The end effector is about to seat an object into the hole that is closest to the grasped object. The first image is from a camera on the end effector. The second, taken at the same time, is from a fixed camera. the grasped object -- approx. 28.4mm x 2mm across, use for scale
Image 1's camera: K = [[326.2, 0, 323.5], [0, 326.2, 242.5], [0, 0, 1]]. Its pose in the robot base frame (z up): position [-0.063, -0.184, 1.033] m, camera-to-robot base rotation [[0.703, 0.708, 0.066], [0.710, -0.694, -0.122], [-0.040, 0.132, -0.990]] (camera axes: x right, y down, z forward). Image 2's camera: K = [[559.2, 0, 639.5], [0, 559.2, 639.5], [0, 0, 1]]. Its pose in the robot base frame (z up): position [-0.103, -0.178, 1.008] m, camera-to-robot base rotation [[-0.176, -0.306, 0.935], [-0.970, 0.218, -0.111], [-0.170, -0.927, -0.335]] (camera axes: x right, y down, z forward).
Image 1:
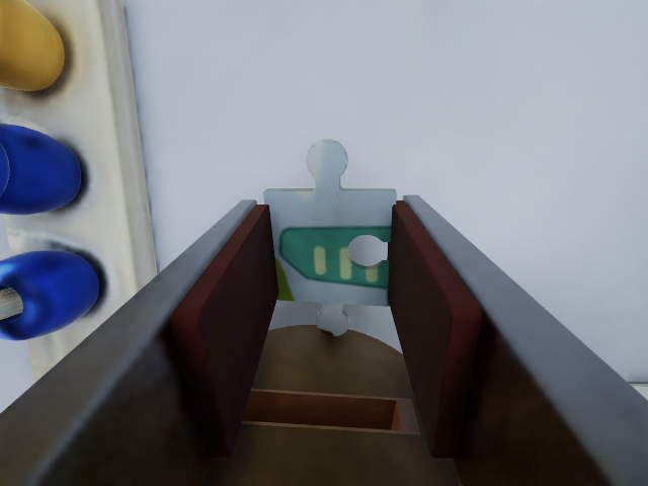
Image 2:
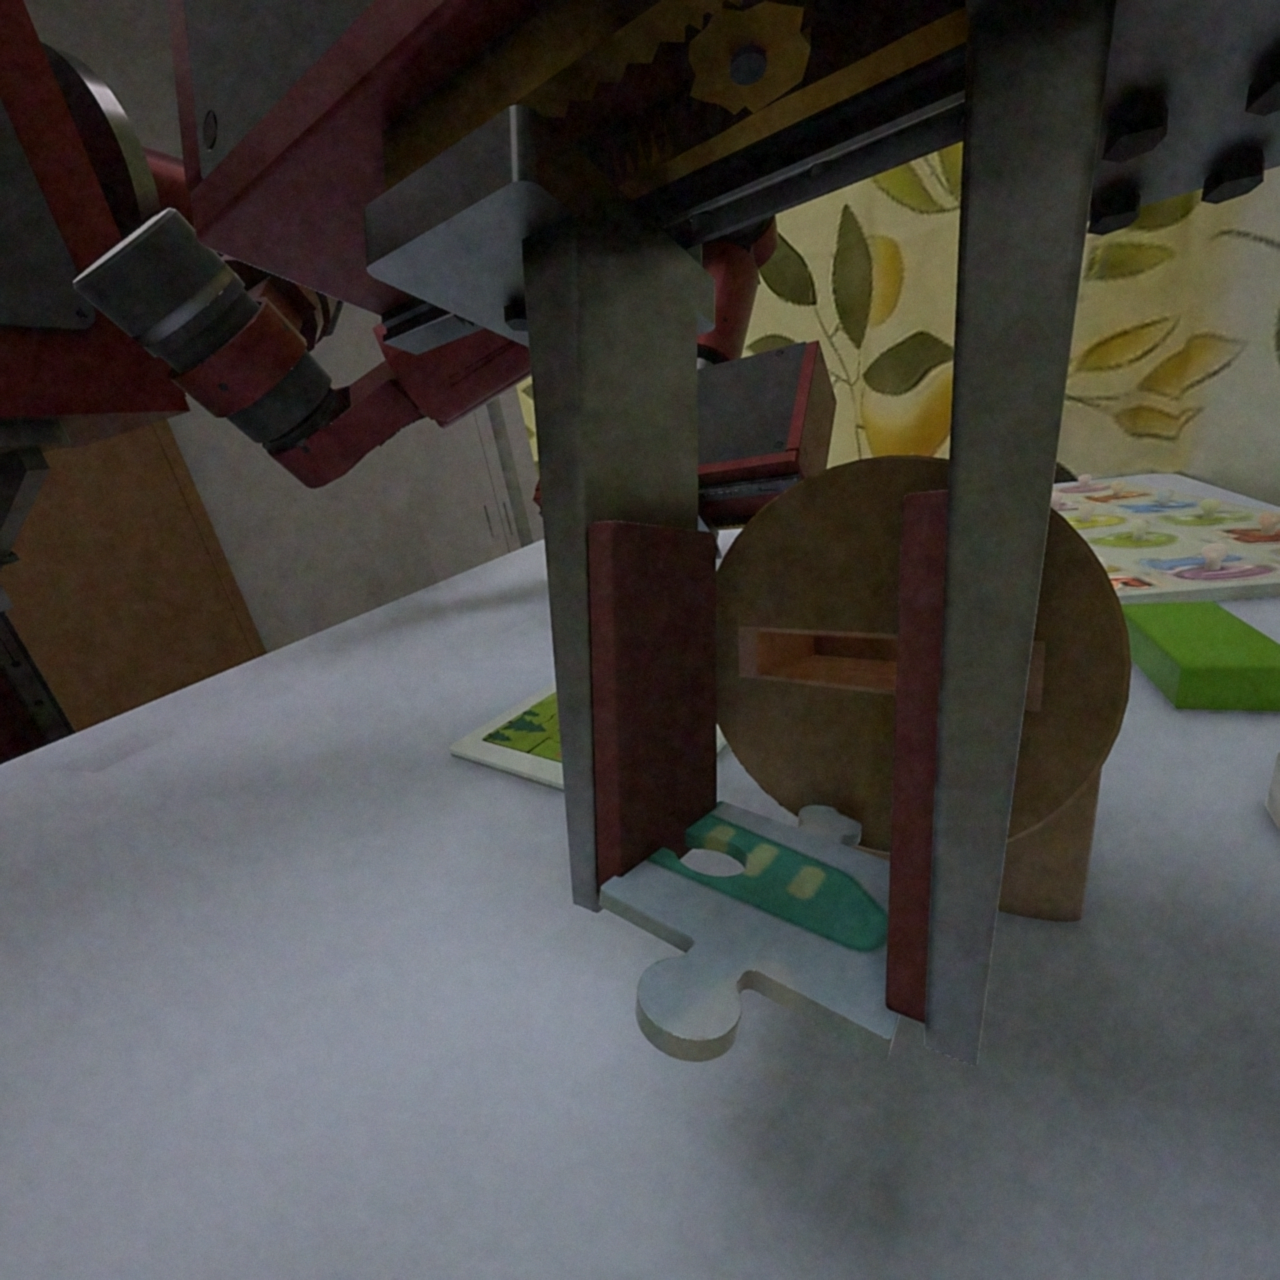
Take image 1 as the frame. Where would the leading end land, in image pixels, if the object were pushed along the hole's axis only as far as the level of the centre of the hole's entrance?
(333, 335)
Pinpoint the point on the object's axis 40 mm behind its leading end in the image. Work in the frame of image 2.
(714, 970)
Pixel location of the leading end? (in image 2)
(837, 815)
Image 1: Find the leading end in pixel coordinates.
(333, 333)
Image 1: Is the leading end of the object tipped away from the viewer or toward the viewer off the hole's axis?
Away
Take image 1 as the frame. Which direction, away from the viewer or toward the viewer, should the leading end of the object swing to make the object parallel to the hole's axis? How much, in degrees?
Toward, 2 deg
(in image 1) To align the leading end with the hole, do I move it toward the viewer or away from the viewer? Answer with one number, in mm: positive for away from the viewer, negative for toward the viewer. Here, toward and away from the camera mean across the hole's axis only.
-23.1
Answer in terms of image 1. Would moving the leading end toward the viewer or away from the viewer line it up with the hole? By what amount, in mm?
Toward, 23.1 mm
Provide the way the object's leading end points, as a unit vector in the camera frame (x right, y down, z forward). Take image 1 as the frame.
[0.04, 0.91, 0.42]
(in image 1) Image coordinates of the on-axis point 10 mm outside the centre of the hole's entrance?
(316, 370)
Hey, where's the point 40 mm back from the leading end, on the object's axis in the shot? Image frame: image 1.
(328, 183)
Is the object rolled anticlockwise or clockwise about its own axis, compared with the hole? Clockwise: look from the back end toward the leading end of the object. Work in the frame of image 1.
Clockwise
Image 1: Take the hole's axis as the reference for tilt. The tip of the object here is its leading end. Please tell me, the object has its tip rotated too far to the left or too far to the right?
Too far to the right.
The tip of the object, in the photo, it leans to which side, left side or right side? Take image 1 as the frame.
right
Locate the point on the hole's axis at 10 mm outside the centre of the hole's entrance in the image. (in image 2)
(840, 673)
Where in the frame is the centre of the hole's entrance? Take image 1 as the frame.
(314, 409)
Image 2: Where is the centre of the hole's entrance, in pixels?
(866, 662)
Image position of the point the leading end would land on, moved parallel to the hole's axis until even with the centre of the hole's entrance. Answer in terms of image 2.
(838, 814)
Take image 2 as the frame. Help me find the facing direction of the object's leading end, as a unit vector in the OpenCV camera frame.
[0.56, -0.08, 0.82]
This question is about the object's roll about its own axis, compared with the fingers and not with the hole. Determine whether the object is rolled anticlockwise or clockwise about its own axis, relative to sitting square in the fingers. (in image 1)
Clockwise
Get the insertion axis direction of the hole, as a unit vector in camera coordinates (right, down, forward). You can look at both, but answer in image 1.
[-0.05, 0.92, 0.39]
